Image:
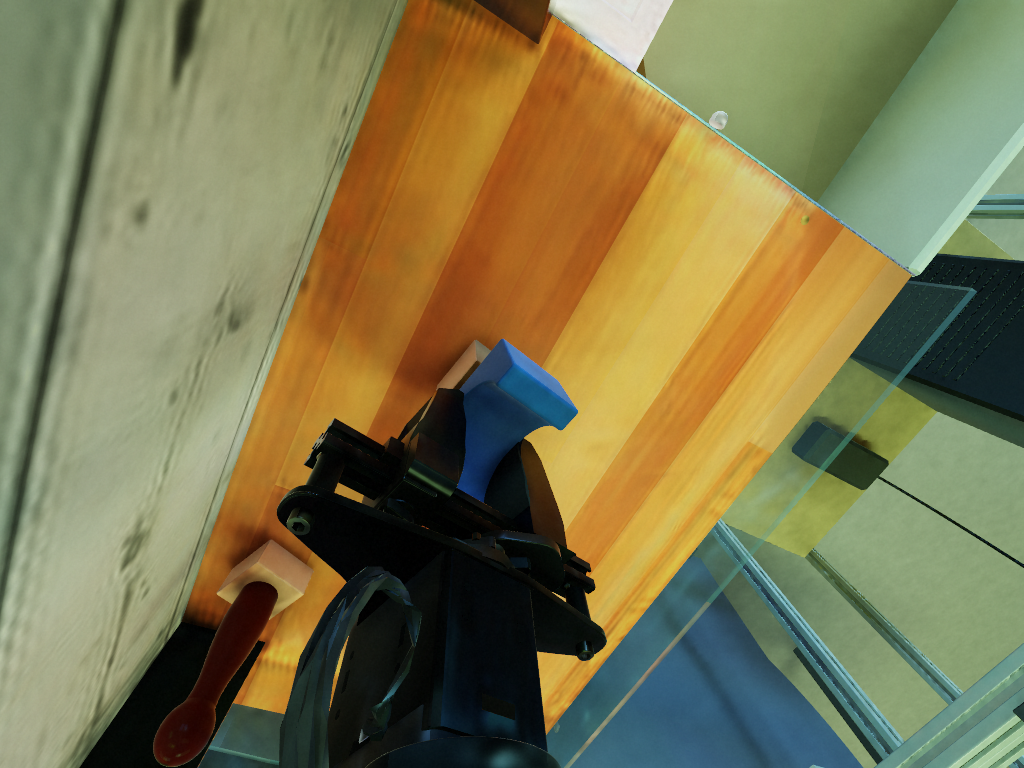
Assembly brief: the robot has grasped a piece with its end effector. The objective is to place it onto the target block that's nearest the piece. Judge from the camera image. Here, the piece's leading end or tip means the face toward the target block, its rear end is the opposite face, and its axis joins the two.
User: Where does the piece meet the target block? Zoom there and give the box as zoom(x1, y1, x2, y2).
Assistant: zoom(370, 310, 590, 530)
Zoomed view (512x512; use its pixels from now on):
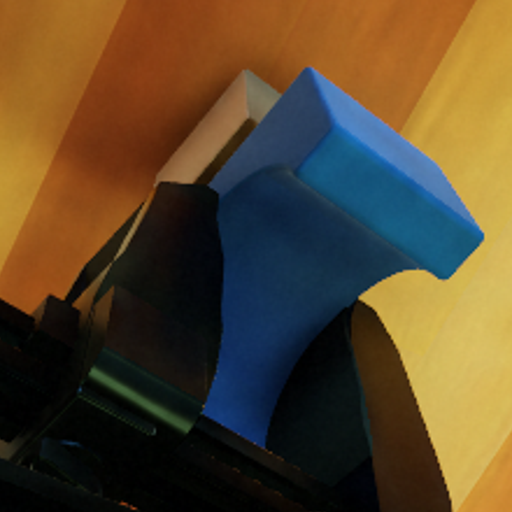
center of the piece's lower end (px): [262, 247]
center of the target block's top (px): [260, 226]
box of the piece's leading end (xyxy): [86, 62, 439, 409]
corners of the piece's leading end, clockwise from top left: [307, 62], [439, 164], [223, 409], [86, 330]
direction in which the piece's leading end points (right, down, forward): [-0.17, -0.38, 0.91]
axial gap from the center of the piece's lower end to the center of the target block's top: 4 mm
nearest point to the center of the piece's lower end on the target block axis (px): [261, 236]
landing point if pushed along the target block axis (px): [261, 237]
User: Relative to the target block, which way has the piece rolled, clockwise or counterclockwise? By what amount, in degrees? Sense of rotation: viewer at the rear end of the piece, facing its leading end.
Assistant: 0.0°
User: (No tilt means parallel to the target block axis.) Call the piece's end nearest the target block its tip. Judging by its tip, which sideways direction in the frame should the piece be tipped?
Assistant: Right
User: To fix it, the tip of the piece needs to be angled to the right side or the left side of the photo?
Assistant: It needs to be angled to the right side.
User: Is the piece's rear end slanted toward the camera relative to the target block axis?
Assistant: no
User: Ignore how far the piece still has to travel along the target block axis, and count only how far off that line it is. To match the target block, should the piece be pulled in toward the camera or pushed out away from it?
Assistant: Pulled in
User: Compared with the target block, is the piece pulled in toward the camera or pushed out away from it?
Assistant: Pushed out
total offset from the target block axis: 2 mm
